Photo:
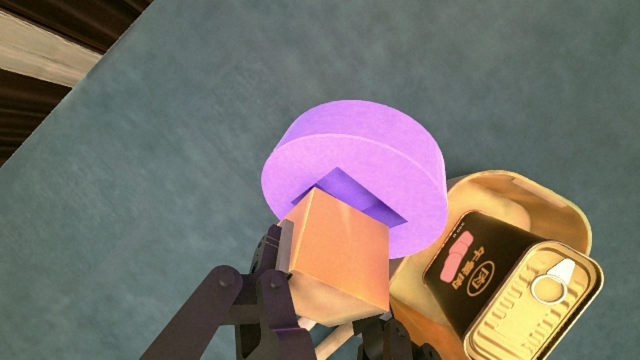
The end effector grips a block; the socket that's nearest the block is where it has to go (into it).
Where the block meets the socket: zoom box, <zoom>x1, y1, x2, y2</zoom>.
<zoom>160, 100, 420, 360</zoom>
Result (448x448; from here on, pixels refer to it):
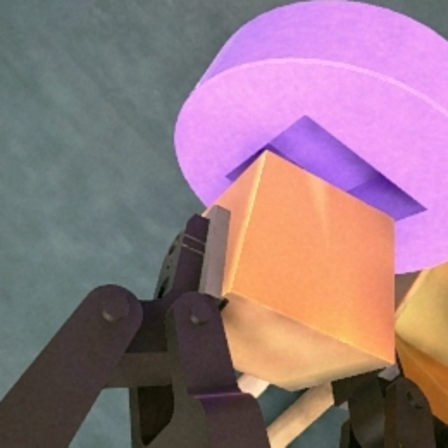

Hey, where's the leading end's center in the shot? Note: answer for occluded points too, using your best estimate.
[292, 216]

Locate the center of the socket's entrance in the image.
[319, 192]

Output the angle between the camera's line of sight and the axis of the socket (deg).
53

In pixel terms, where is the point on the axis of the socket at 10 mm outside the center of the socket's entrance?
[313, 213]

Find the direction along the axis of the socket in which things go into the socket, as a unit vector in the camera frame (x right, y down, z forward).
[0.29, -0.69, 0.66]

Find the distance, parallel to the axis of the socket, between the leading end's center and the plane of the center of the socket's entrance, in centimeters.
1.13 cm

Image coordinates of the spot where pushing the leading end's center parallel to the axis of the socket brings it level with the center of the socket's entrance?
[300, 192]

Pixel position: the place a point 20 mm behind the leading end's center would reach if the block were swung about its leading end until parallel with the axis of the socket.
[277, 264]

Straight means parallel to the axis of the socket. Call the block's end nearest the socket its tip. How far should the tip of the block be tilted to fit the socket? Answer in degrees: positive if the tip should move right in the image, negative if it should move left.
+8°

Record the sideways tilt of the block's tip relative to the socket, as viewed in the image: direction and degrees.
Left, 8°

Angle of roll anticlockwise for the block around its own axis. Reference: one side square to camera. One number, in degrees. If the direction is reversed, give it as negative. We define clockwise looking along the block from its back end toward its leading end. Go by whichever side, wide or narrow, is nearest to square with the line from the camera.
-29

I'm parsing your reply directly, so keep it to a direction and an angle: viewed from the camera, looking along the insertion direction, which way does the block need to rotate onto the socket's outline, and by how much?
clockwise 4°

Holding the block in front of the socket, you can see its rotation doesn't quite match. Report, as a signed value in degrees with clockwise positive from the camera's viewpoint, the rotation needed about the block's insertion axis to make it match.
+4 degrees

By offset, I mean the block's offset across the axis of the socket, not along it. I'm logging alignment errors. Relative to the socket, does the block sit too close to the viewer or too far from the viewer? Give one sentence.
It sits too far from the viewer.

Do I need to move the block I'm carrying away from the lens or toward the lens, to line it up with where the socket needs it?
I need to move it toward the lens.
